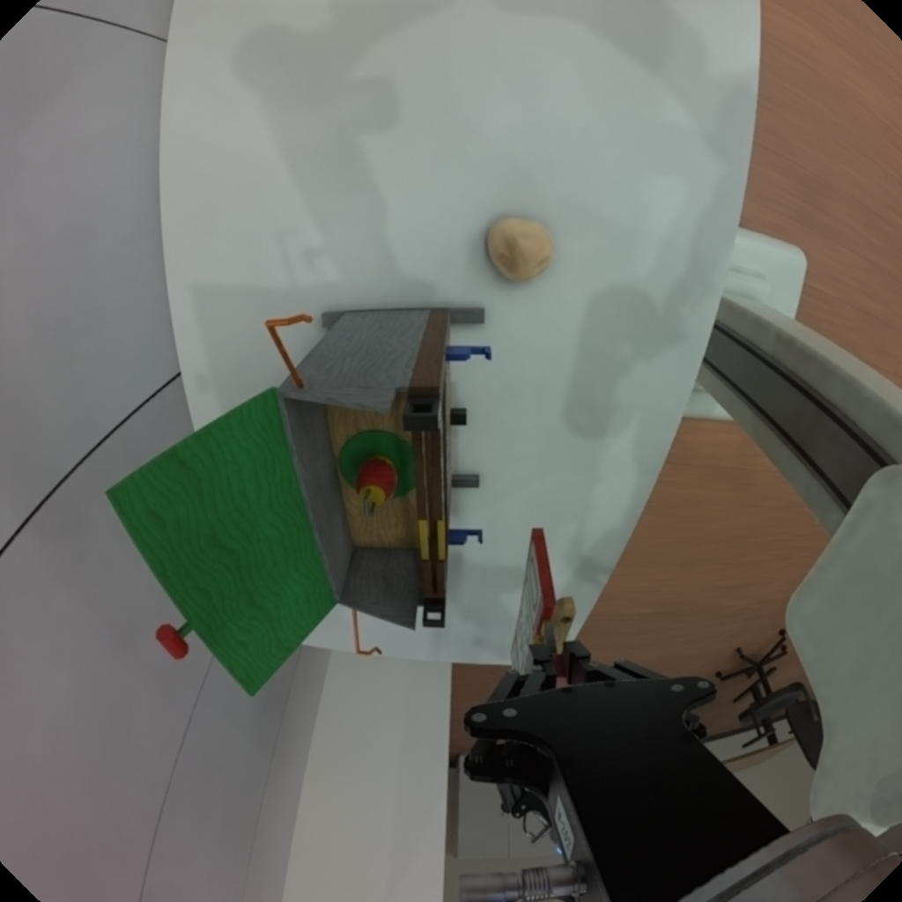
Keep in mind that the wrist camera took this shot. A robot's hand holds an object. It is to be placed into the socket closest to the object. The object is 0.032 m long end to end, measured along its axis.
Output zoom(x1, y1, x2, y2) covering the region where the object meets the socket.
zoom(490, 590, 590, 690)
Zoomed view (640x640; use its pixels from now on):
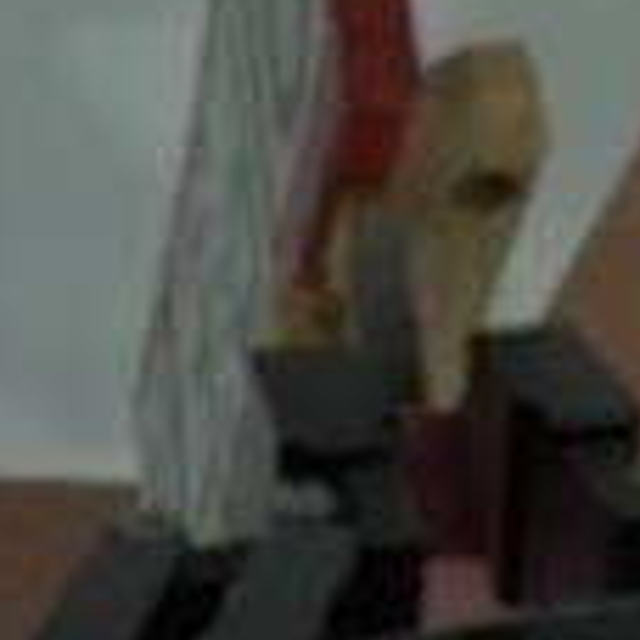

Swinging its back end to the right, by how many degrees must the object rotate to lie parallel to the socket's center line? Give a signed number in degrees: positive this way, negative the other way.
0

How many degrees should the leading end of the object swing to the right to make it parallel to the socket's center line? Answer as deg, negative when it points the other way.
0

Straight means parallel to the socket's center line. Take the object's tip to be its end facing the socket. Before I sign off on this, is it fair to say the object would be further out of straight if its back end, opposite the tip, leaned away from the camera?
Yes
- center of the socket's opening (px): (483, 190)
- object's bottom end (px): (370, 213)
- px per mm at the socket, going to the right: 12.5
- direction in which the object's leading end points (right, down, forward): [-0.01, -0.67, 0.74]
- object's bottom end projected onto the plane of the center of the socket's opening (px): (368, 199)
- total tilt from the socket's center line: 9°
